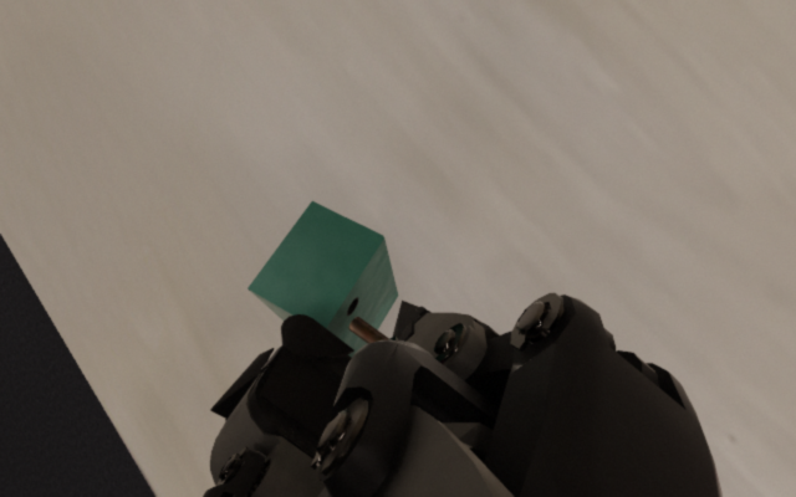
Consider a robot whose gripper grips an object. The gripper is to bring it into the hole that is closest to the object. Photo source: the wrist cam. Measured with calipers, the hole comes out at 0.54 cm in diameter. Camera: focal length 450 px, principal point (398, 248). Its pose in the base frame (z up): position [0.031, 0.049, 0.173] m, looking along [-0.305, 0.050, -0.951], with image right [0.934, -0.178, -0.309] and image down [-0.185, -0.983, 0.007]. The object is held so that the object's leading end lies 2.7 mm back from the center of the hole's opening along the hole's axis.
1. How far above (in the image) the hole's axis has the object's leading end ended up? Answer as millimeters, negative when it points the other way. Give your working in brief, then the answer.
Leading end at (352, 322), hole at (352, 306)
Gap along the axis ≈ 2.7 mm
Pushed straight in, it lands at (345, 318)
Its miss has a component of 13.7 px toward the bottom of the picture
Scale that way ≈ 3.36 px/mm
Offset = 13.7 / 3.36 = 4.1 mm
Final answer: -4.1

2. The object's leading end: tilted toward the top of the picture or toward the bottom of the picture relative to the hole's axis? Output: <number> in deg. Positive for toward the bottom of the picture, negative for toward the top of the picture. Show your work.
Leading end at (352, 322)
10 mm back along its center line: (379, 341)
If it were straight, that would be at (381, 338)
The difference has a component of 3.9 px toward the bottom of the picture
At about 3.48 px/mm, that's 3.9 / 3.48 = 1.1 mm
Its tail end leans asin(1.1 / 10) = 6° that way, so its leading end points toward the top of the picture
Final answer: -6

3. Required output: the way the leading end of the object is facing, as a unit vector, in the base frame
[-0.73, 0.68, 0.00]

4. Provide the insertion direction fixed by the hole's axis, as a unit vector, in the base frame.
[-0.81, 0.59, 0.00]

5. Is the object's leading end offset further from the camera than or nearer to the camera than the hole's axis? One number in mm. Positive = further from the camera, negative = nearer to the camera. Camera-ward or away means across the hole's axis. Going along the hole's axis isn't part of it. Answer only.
-0.8

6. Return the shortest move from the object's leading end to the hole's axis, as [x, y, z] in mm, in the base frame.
[2.1, 2.9, -2.1]

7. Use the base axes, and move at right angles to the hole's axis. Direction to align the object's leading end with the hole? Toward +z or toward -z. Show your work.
Move toward the bottom of the picture ≈ -4.1 mm, along [-0.55, -0.77, 0.32]
Move further from the camera ≈ 0.8 mm, along [-0.19, -0.26, -0.95]
z: -4.1 × 0.32 + 0.8 × -0.95 = -2.1 mm
Final answer: -z

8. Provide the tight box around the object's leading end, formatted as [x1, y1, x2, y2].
[347, 315, 357, 328]

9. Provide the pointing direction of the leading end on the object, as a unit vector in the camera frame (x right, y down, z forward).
[-0.81, -0.53, 0.25]

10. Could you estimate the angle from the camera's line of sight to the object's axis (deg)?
76°
